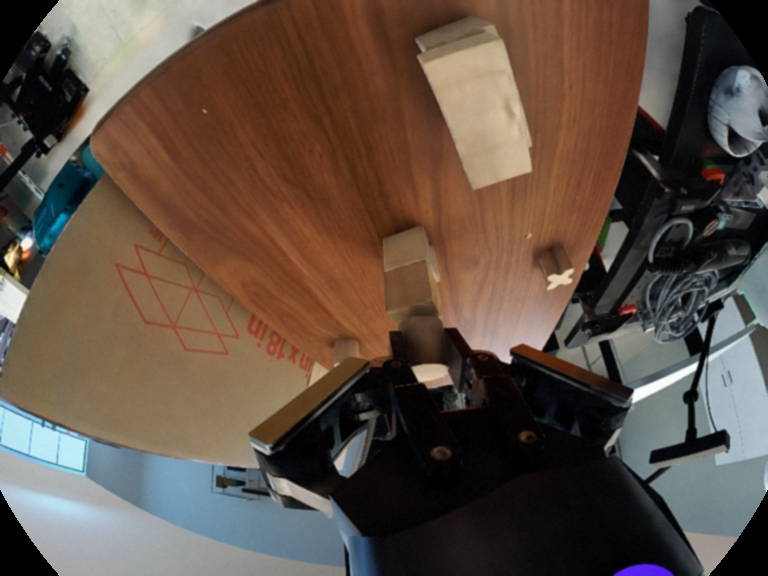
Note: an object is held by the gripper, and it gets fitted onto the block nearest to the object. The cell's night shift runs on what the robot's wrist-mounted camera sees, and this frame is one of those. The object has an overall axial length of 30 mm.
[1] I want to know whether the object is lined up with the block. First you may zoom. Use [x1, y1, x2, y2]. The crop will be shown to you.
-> [330, 260, 460, 390]
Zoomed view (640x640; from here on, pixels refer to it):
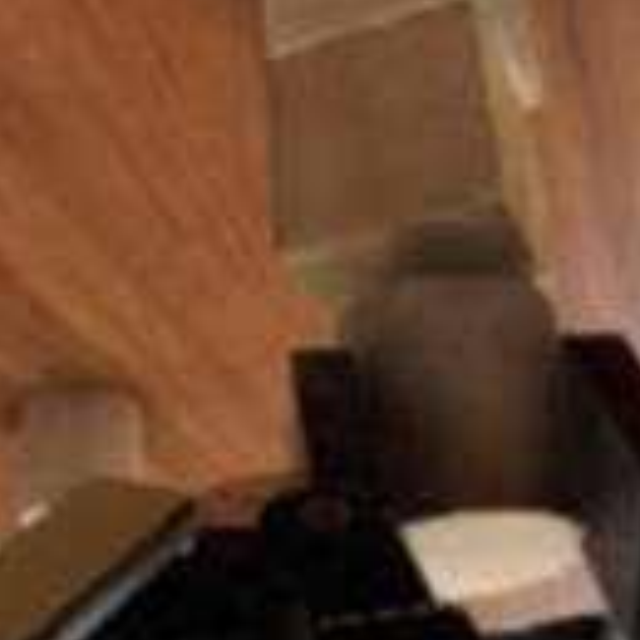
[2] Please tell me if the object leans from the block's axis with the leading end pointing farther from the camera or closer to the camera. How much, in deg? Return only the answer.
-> 3 deg farther
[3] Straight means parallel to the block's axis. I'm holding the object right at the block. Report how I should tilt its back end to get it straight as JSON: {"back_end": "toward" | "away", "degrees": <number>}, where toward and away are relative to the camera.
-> {"back_end": "away", "degrees": 3}
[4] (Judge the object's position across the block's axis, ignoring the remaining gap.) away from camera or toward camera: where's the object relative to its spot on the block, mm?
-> away from camera, 2.5 mm
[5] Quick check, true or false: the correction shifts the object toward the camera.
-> True
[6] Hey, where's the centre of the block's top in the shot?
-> (423, 282)
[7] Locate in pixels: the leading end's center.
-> (443, 330)
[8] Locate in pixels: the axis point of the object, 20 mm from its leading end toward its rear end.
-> (461, 478)
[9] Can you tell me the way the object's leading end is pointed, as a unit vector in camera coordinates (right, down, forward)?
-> [-0.05, -0.80, 0.60]
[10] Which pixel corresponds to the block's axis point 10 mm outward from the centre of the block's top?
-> (431, 355)
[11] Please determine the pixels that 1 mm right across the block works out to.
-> 8.1
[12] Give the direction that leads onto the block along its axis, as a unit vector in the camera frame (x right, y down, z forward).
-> [-0.05, -0.83, 0.56]
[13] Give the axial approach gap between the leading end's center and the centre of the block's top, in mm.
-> 5.6
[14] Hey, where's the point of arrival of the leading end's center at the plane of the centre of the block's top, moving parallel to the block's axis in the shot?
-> (438, 290)
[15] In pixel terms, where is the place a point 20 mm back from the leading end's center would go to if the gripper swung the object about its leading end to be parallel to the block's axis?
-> (461, 481)
